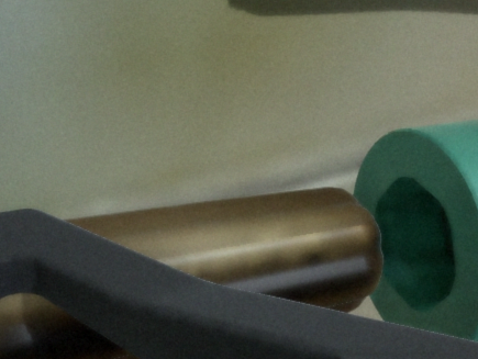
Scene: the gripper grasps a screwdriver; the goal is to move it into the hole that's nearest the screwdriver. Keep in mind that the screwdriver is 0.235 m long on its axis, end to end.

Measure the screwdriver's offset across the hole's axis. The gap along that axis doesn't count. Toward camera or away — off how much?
2.4 mm away from the camera.
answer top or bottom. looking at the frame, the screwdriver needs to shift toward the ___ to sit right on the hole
bottom
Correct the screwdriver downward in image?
Yes
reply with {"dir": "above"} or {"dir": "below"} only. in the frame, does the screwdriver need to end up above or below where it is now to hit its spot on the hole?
{"dir": "below"}
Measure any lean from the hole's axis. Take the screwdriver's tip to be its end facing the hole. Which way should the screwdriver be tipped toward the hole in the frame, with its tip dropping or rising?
rising
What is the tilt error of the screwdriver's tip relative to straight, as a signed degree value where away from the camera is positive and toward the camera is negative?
-2°
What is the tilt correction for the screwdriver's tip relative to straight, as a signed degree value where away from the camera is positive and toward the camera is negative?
+2°
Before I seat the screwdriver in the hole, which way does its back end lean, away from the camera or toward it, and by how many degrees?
Away from the camera, by 2 degrees.
